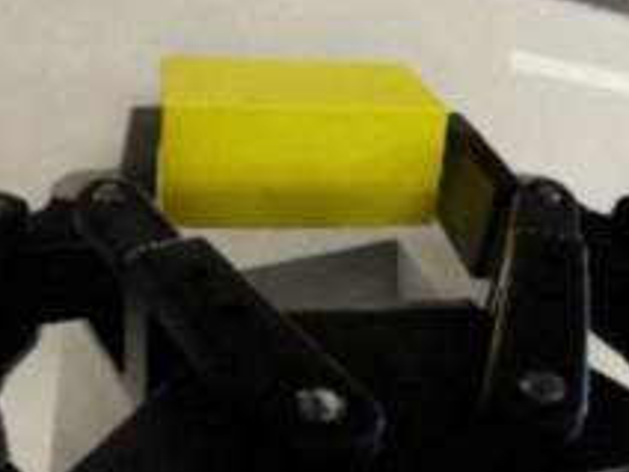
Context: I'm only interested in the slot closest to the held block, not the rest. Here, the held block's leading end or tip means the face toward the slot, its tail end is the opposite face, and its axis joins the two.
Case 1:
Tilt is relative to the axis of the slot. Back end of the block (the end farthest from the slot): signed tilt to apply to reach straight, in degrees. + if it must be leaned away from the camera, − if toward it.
2°
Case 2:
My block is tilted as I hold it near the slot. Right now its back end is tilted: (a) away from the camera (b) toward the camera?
b
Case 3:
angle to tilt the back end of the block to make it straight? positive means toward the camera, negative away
-2°
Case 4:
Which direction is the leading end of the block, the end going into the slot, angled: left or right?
left
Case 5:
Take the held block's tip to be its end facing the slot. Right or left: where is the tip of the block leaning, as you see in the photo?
left
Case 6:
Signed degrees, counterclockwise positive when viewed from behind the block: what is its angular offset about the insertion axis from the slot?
-4
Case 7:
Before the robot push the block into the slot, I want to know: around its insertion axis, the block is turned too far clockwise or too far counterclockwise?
Too far clockwise
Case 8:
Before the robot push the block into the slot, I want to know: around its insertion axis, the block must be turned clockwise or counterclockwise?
Counterclockwise
